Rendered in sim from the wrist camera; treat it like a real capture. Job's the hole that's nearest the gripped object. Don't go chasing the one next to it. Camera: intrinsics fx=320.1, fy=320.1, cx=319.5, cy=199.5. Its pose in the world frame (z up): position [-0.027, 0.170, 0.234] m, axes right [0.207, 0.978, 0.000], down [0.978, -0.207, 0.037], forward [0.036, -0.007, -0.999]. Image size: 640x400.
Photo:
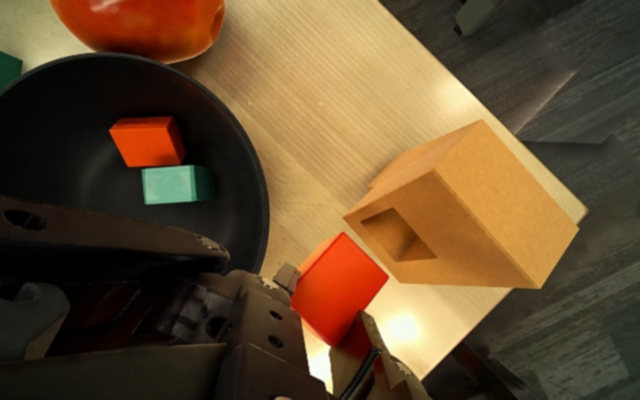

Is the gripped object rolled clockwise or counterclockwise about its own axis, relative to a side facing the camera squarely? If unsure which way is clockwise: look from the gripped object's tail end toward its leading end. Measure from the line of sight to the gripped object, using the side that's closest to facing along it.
Clockwise
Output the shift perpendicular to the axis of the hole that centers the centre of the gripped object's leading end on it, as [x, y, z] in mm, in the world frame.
[6.2, 4.1, 1.7]
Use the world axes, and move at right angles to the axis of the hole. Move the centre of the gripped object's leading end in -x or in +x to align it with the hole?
+x
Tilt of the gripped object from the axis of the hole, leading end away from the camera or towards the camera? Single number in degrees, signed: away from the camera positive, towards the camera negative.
-1
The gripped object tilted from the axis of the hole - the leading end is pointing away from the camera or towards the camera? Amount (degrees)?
Towards, 1°
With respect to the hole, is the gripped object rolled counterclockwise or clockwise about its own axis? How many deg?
Counterclockwise, 2°
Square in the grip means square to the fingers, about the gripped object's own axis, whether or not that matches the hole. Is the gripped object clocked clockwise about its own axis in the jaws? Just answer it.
Yes
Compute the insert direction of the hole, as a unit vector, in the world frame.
[-0.45, 0.82, -0.36]
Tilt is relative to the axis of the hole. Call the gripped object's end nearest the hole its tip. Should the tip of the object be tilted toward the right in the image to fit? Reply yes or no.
yes
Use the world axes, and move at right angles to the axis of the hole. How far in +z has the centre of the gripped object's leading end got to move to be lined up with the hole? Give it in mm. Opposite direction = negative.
+1.7
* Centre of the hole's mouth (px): (394, 237)
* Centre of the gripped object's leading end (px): (352, 257)
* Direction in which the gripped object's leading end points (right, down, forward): [0.66, -0.67, 0.35]
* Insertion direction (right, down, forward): [0.70, -0.62, 0.34]
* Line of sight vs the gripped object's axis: 73°
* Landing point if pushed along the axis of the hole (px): (382, 226)
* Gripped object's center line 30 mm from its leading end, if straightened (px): (306, 304)
